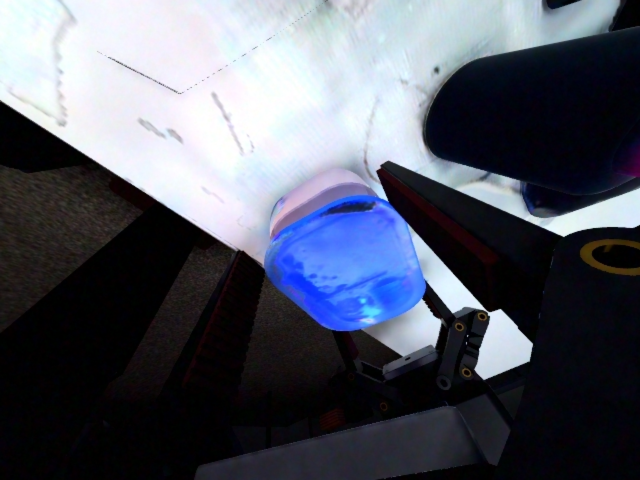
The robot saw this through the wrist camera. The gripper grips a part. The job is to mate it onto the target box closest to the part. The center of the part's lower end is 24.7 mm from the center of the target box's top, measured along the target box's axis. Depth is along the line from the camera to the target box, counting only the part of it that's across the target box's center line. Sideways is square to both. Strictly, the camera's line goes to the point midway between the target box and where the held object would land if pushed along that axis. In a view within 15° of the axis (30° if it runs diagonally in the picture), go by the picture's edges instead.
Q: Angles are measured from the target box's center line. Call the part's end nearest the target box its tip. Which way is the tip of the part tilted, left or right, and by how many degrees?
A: Right, 5.3 degrees
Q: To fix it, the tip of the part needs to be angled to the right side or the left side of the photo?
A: It needs to be angled to the left side.
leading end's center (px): [352, 279]
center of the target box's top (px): [344, 257]
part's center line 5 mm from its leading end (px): [354, 284]
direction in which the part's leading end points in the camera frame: [-0.10, -0.61, 0.79]
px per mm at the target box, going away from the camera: 0.8
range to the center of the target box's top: 16.8 cm
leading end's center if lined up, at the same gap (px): [353, 278]
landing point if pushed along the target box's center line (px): [343, 258]
